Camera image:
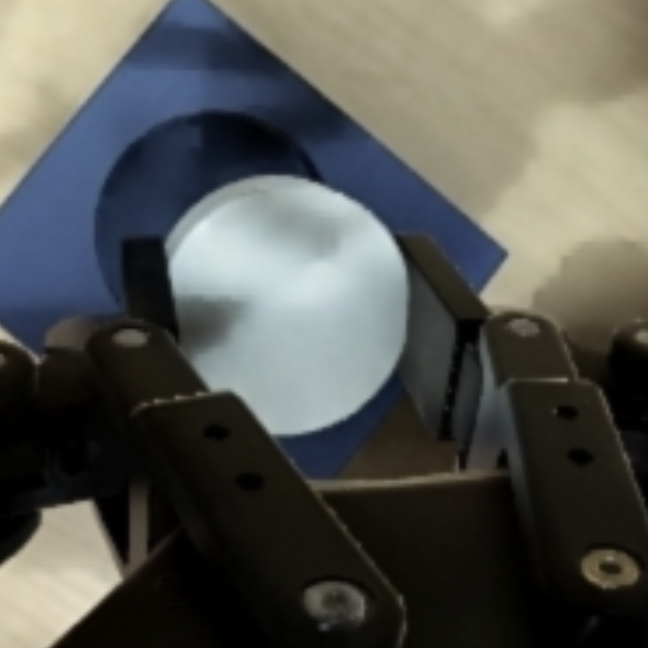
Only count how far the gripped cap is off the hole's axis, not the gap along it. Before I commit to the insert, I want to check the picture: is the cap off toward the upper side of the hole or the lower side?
It's off toward the lower side in the picture.
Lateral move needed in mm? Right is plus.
-10.0 mm
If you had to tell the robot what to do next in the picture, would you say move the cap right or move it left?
I'd say move it left.
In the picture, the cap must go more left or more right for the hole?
More left
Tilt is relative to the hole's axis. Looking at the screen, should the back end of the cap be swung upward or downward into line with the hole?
upward
